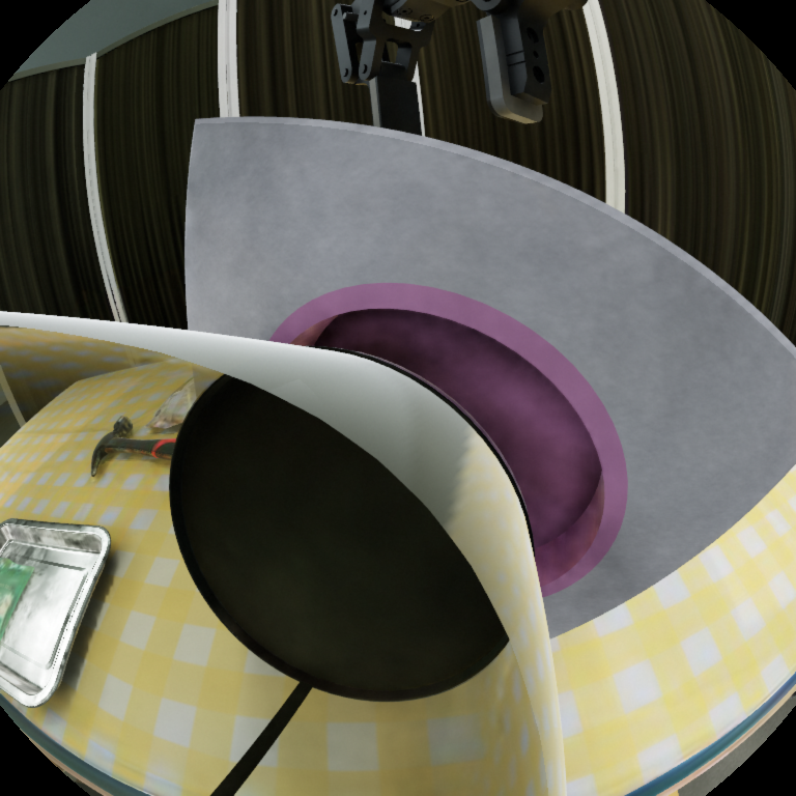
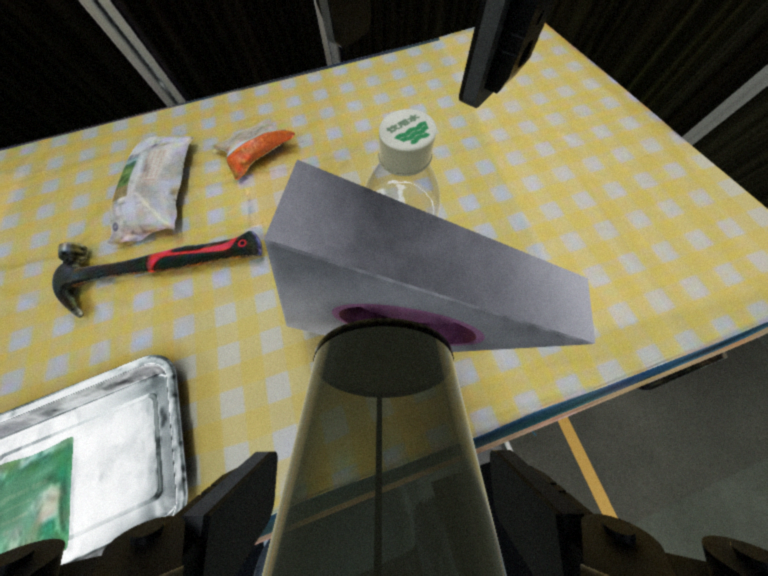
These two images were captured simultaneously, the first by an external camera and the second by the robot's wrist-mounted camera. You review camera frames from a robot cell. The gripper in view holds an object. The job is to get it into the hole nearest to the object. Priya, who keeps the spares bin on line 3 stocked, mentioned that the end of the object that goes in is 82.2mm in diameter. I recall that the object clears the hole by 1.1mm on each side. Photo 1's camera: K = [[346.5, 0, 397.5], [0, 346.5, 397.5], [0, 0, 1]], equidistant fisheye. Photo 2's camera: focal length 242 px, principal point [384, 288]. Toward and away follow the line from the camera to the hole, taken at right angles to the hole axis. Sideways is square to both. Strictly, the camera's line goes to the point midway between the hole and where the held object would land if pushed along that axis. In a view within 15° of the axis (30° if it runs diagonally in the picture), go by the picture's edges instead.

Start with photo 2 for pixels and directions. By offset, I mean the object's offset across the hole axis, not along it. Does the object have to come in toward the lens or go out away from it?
in
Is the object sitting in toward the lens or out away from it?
out
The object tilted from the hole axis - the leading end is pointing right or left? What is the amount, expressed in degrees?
Left, 10°
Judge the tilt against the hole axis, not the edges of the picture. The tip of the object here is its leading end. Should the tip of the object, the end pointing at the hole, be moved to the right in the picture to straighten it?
Yes
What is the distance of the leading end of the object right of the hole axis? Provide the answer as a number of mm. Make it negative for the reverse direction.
-10
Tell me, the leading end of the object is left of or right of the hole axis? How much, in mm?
Left, 10 mm
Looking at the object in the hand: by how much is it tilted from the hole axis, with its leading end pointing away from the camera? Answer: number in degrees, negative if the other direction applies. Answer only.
+27
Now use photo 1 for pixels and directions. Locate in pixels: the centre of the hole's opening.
[408, 494]
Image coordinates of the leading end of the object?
[320, 554]
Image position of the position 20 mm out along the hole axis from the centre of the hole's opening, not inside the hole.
[363, 562]
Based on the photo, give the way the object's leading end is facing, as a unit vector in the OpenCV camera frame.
[0.26, -0.07, 0.96]
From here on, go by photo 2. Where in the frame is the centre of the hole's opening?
[404, 328]
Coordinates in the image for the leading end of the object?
[383, 361]
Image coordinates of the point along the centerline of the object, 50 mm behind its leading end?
[384, 460]
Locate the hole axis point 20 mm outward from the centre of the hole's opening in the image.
[399, 361]
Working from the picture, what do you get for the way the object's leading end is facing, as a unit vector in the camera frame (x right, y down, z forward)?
[0.00, -0.68, 0.73]
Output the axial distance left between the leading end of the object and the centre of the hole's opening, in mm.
22 mm
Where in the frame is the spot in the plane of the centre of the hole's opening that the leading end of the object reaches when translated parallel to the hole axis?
[389, 326]
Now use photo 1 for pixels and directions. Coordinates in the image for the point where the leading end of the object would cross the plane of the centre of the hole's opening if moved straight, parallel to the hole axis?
[372, 487]
